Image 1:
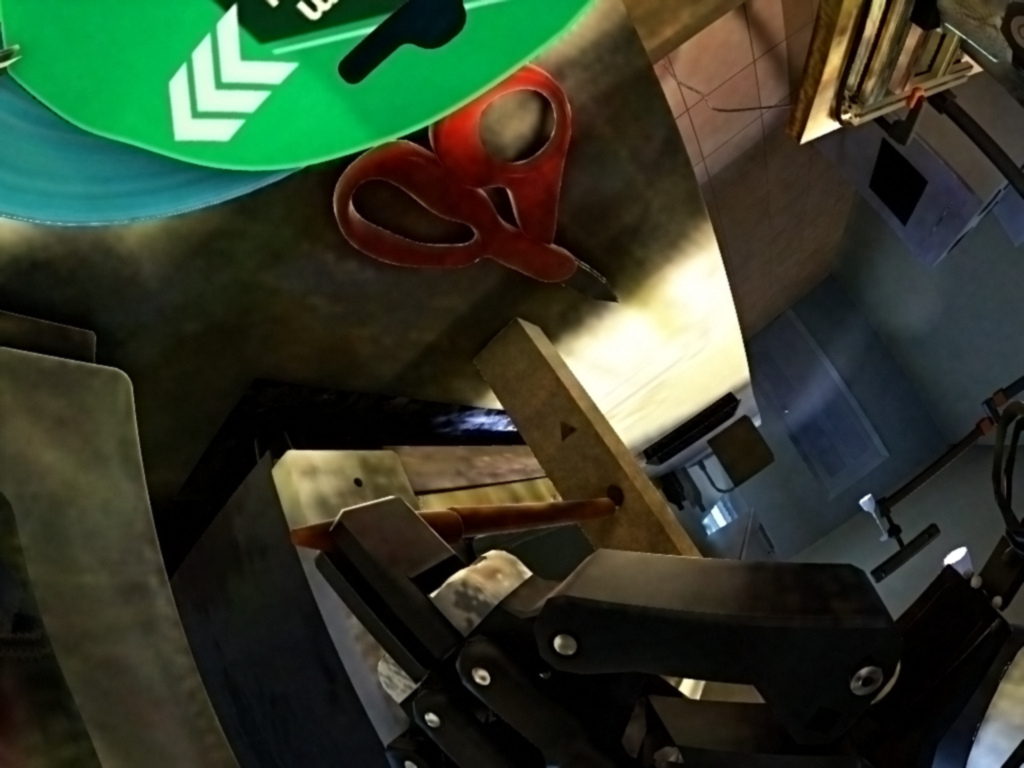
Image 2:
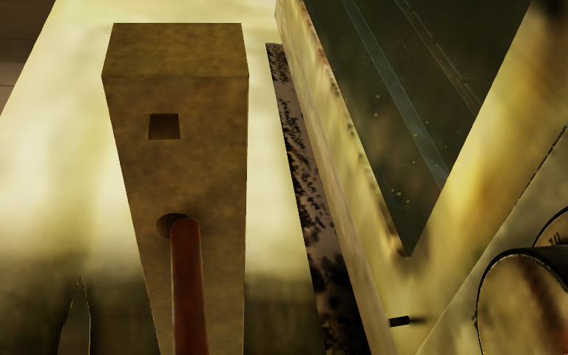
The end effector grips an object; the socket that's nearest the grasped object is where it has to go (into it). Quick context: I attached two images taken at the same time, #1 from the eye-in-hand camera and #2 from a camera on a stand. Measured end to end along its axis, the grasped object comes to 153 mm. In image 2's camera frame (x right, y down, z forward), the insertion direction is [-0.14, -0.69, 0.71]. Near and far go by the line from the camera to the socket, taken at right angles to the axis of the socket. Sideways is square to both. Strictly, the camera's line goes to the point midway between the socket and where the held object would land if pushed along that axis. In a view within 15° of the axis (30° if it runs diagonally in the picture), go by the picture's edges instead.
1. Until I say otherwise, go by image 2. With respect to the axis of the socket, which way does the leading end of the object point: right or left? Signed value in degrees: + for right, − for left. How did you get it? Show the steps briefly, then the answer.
Leading end at [184, 225]
30 mm back along its center line: [189, 319]
If it were straight, that would be at [184, 312]
The difference has a component of 5.8 px right
At about 3.91 px/mm, that's 5.8 / 3.91 = 1.5 mm
Its back end leans asin(1.5 / 30) = 3° that way, so its leading end points left
So: -3
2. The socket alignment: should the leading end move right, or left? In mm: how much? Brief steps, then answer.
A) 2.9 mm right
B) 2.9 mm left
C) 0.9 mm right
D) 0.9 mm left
Leading end at [184, 225], socket at [175, 226]
Gap along the axis ≈ 3.0 mm
Pushed straight in, it lands at [185, 217]
Its miss has a component of 9.6 px right
Scale that way ≈ 3.32 px/mm
Offset = 9.6 / 3.32 = 2.9 mm
So: B
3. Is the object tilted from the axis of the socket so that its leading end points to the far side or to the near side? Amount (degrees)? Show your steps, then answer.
Leading end at [184, 225]
30 mm back along its center line: [189, 319]
If it were straight, that would be at [184, 312]
The difference has a component of 7.1 px to the far side
At about 2.07 px/mm, that's 7.1 / 2.07 = 3.4 mm
Its back end leans asin(3.4 / 30) = 7° that way, so its leading end points to the near side
So: near side, 7 degrees
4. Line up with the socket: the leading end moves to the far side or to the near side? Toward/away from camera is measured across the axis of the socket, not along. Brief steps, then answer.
Image 2: leading end at [184, 225], socket at [175, 226]
Image 1: leading end at [608, 507], socket at [611, 496]
Let g be the gap along the axis, d the offset away from image 2's camera, and s the offset to the right in image 2
s ≈ 2.9 mm
In image 2 it looks -0.4 mm out along the axis: 0.75 g + 0.66 d - 0.01 s = -0.4
In image 1 it looks 4.6 mm across the axis (down is positive): -0.98 d + 0.19 s = 4.6
Solving: g = 3.1 mm, d = -4.1 mm
So: far side
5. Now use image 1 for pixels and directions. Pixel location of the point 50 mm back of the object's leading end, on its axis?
[551, 515]
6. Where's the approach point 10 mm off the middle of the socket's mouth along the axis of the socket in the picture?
[604, 499]
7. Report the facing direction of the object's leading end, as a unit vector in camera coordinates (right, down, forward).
[0.59, 0.17, 0.79]
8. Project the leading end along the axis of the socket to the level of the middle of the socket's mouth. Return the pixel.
[610, 507]
